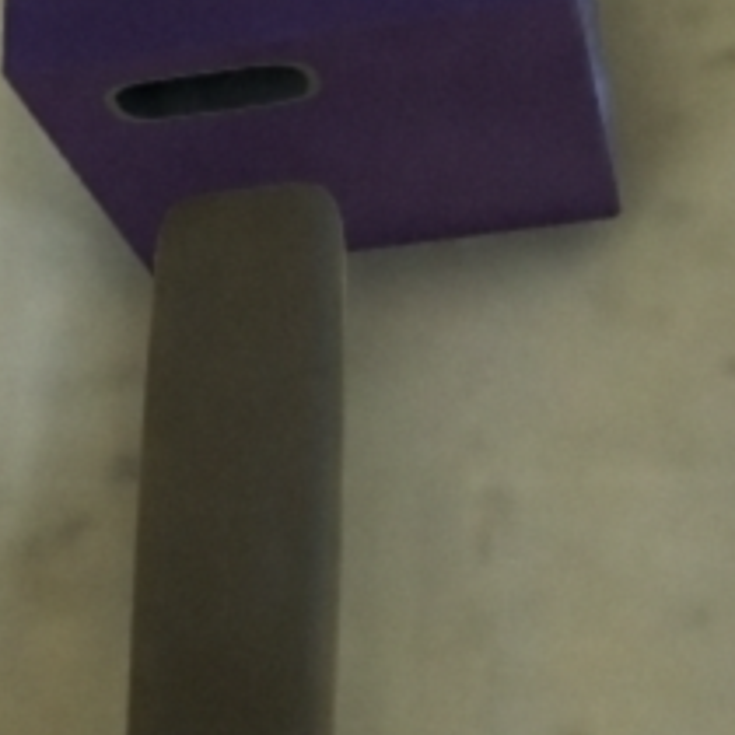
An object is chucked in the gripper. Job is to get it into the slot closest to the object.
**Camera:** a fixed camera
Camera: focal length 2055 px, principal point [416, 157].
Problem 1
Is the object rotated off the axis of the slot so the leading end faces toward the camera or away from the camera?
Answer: away
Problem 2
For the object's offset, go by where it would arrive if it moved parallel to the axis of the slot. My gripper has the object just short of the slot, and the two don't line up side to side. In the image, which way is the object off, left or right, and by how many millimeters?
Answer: Right, 3 mm
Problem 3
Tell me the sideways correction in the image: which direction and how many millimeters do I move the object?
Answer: Left, 3 mm
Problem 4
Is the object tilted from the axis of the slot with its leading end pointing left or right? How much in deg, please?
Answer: right, 3 degrees
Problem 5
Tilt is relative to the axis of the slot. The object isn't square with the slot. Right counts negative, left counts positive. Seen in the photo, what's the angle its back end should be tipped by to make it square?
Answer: -3°
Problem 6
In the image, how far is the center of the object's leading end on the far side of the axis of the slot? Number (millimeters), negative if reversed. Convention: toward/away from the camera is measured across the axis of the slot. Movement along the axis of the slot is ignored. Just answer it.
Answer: -1
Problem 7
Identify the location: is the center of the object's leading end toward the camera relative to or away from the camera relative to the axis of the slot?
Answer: toward
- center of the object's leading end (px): [252, 196]
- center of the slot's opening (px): [212, 92]
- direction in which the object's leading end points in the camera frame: [-0.02, -0.78, 0.62]
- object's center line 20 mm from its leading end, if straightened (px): [258, 438]
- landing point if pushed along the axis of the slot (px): [249, 85]
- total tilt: 11 degrees
